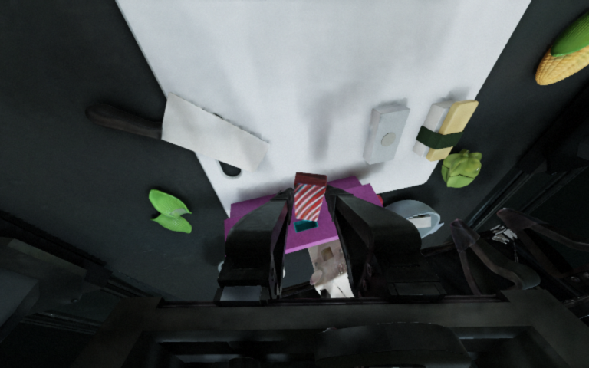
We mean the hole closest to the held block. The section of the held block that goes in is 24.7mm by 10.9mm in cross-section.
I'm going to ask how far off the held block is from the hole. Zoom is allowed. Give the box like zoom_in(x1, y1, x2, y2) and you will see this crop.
zoom_in(250, 160, 350, 260)
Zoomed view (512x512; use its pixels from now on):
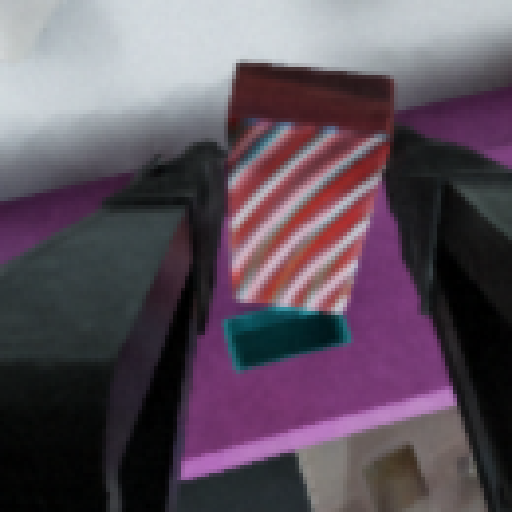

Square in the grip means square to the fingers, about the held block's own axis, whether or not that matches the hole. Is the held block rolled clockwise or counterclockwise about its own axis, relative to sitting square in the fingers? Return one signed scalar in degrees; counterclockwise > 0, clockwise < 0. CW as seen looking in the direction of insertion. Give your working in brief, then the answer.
Across its leading end, its midline runs from (234, 277) to (346, 291)
Square in the fingers, that would run from (234, 285) to (346, 283)
So it's rolled about 9° clockwise
So: -9

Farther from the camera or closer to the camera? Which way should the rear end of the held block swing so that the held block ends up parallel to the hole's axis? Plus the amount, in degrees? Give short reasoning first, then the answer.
If it were straight, the held block would be seen about 21° from end-on
It's seen about 22° from end-on
Its rear end leans 22 - 21 = 1° farther from the camera, so its leading end points closer to the camera
So: closer, 1 degree

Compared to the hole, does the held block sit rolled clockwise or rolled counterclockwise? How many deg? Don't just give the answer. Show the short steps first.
Across its leading end, its midline runs from (234, 277) to (346, 291)
Matched to the hole, that would run from (236, 297) to (343, 271)
So it's rolled about 22° clockwise
So: clockwise, 22 degrees

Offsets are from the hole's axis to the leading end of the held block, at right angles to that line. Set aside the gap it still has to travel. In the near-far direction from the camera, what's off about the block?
It's too far from the camera.

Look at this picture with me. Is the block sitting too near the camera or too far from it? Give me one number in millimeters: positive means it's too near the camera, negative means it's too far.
-5.1 mm

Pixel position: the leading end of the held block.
(290, 284)

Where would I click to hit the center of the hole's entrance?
(286, 330)

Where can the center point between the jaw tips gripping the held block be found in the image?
(301, 152)

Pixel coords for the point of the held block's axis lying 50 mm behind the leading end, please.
(302, 177)

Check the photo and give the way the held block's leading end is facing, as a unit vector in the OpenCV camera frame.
[0.01, 0.53, 0.85]

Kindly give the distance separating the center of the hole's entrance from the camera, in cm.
21.7 cm

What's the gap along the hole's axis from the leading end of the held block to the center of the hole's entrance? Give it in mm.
Unclear from this far: probably 3 to 26 mm. A closer look would settle it.

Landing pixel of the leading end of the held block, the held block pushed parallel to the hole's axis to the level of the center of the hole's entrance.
(288, 309)
